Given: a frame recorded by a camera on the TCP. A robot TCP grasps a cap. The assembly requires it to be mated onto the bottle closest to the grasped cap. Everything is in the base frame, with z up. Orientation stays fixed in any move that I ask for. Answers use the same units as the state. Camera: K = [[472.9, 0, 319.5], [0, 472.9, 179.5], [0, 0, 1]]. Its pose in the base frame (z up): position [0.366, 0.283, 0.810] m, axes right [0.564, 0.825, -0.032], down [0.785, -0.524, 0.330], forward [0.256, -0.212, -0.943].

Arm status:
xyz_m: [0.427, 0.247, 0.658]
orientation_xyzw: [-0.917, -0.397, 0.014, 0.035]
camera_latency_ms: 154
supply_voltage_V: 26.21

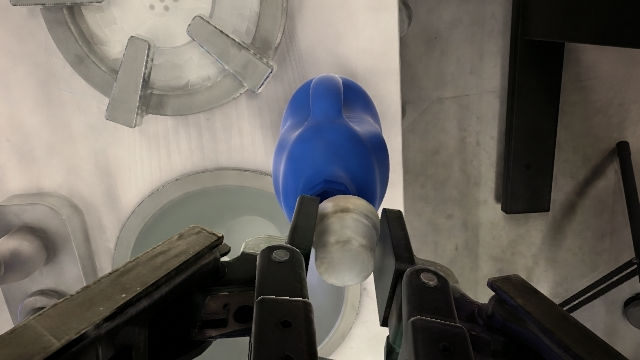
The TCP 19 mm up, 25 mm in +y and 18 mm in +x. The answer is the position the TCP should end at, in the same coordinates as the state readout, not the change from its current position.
[0.445, 0.272, 0.677]
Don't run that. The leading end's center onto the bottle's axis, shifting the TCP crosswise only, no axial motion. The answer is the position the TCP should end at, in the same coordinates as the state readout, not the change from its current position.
[0.421, 0.244, 0.658]
